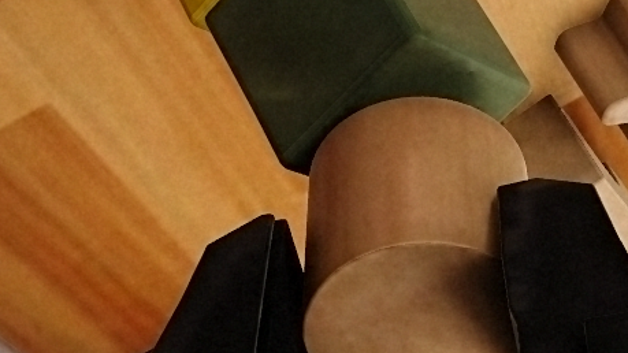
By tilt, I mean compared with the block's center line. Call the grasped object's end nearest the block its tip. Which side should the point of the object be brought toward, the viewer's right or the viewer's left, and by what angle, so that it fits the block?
The viewer's left, 16.5°
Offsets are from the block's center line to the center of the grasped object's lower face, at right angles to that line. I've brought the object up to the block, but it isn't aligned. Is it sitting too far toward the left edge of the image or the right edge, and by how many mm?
The left edge, 2.9 mm
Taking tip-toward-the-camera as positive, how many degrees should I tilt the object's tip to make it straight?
23.9 degrees
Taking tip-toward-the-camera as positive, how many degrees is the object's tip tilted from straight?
-23.9 degrees
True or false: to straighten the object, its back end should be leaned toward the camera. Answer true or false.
false
